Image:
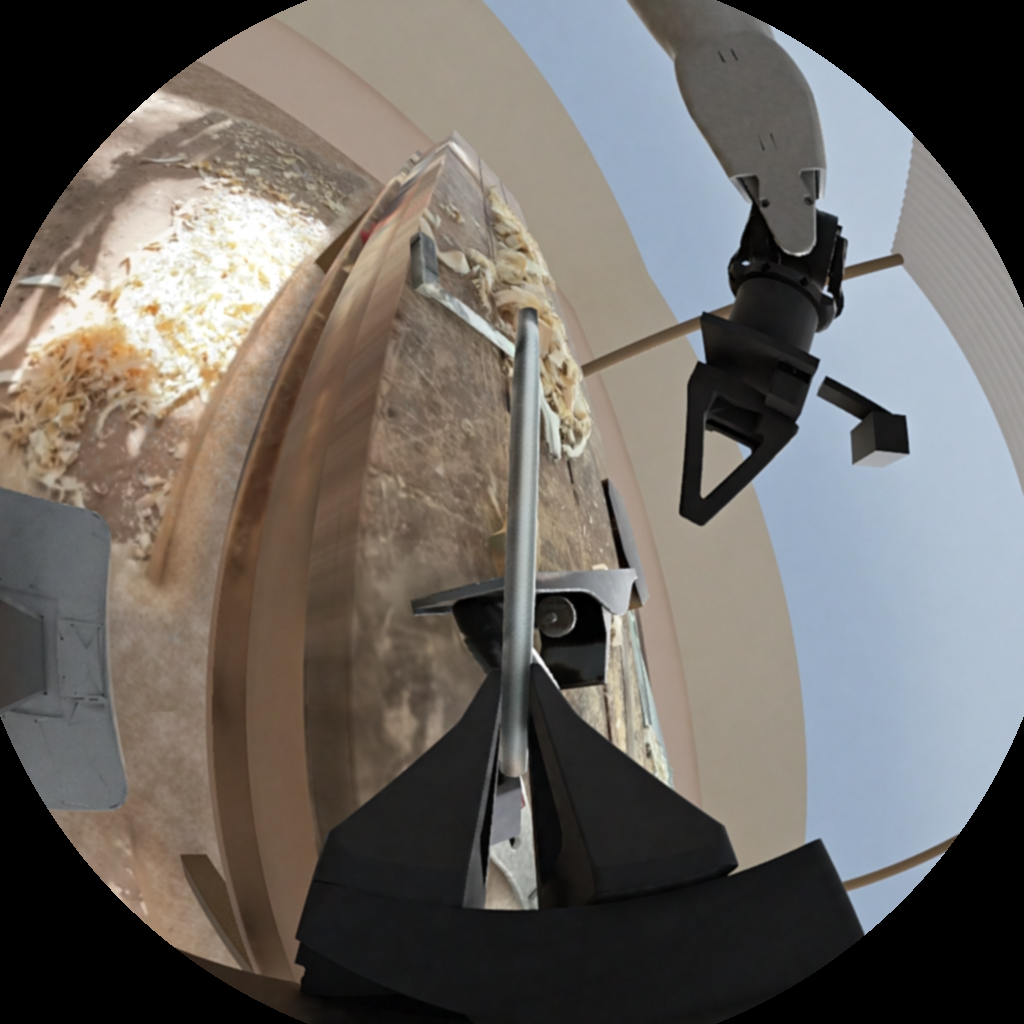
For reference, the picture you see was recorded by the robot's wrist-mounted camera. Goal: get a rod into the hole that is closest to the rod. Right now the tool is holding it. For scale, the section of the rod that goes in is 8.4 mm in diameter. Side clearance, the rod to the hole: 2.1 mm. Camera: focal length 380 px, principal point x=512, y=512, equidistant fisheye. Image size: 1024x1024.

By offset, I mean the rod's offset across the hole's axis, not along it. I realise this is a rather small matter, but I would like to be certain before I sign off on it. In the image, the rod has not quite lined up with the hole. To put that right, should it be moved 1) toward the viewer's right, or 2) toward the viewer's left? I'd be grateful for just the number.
2
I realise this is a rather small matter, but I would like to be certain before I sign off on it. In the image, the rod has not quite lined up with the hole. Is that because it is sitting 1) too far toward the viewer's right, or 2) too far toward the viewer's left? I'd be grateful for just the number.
1
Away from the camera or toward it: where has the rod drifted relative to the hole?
Toward it
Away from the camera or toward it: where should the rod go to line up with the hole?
Away from it
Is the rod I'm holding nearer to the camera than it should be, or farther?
It's nearer than it should be.
